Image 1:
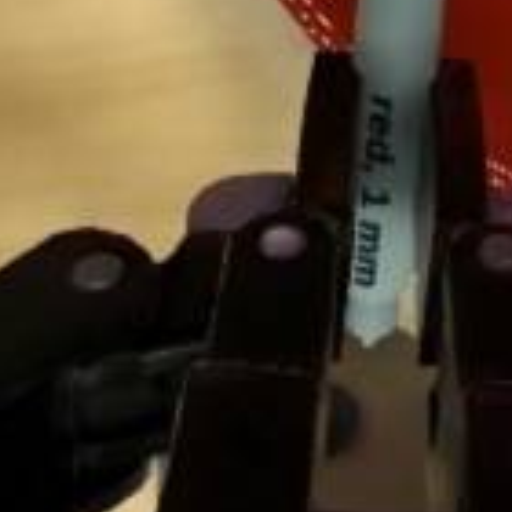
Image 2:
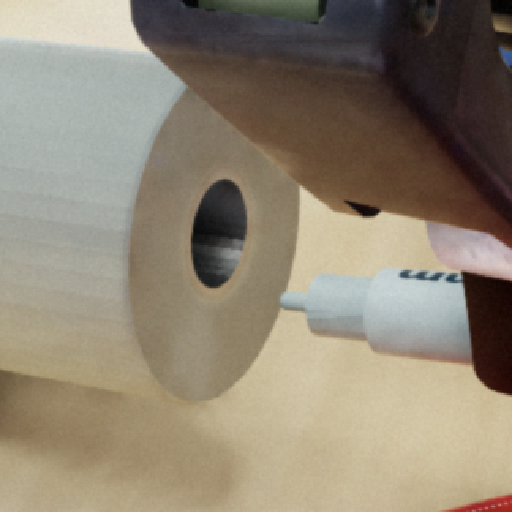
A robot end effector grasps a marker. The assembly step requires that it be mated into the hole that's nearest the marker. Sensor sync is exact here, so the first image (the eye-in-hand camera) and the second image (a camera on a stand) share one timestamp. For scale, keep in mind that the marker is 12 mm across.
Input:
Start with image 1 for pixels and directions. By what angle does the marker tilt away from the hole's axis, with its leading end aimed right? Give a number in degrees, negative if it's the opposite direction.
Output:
-0.9

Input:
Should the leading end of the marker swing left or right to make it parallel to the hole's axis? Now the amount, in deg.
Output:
0.9 degrees right

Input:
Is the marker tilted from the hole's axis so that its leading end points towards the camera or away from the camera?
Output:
away

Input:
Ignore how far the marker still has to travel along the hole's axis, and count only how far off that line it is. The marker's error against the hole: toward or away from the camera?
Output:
Away

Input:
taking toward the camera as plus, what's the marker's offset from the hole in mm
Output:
-3.5 mm

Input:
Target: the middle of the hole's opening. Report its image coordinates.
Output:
[312, 419]

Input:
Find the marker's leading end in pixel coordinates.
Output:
[367, 343]

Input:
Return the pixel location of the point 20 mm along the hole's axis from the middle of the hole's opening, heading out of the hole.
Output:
[316, 327]

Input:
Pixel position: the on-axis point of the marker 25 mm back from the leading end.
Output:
[378, 231]

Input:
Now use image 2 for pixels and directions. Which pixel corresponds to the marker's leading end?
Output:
[280, 300]

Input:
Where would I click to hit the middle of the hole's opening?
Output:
[219, 233]

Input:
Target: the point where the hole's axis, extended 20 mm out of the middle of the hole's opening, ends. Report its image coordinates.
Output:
[344, 251]

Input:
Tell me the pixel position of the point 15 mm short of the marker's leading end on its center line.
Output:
[375, 310]

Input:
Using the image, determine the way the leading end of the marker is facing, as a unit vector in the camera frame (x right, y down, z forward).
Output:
[-0.84, -0.07, 0.54]

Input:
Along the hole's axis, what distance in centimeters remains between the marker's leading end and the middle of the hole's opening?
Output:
1.32 cm

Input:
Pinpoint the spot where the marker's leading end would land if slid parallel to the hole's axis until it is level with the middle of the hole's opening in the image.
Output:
[198, 287]

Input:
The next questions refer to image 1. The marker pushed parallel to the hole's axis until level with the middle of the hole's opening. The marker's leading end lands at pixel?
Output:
[363, 402]

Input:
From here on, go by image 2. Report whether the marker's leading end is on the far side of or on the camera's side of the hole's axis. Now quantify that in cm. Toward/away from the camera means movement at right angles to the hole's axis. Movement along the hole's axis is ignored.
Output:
0.37 cm to the camera's side

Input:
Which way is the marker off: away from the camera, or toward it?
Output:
toward

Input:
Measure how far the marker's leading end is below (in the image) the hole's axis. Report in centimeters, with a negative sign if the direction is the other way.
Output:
+0.80

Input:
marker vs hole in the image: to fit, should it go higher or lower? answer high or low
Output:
high

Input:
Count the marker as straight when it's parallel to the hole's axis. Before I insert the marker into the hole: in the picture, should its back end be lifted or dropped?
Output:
Dropped
